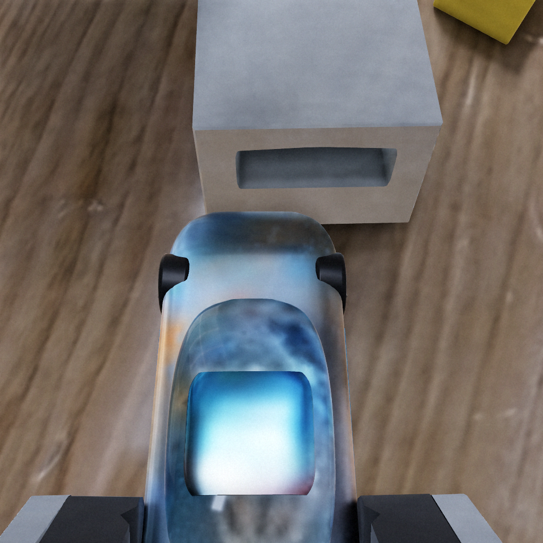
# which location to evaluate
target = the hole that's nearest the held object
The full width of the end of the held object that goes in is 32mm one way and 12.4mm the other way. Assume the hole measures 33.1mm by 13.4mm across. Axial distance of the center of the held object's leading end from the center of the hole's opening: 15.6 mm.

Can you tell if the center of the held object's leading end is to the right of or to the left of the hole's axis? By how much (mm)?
left, 13 mm
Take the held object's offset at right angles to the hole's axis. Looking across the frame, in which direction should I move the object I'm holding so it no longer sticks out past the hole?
To the right.
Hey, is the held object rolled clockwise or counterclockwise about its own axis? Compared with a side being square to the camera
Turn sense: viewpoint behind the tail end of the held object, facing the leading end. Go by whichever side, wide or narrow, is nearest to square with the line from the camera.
counterclockwise
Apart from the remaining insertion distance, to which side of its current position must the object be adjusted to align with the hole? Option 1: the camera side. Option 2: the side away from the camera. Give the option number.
2
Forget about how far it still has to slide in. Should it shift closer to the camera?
No
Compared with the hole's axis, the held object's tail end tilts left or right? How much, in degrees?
left, 1°
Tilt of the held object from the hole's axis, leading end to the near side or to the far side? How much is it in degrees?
far side, 1°
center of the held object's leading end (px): (253, 213)
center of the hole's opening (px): (315, 168)
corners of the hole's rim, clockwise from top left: (234, 148), (399, 145), (388, 186), (237, 189)
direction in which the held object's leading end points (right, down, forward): [-0.01, -0.86, 0.51]
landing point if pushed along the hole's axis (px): (252, 148)
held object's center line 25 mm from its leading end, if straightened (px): (255, 336)
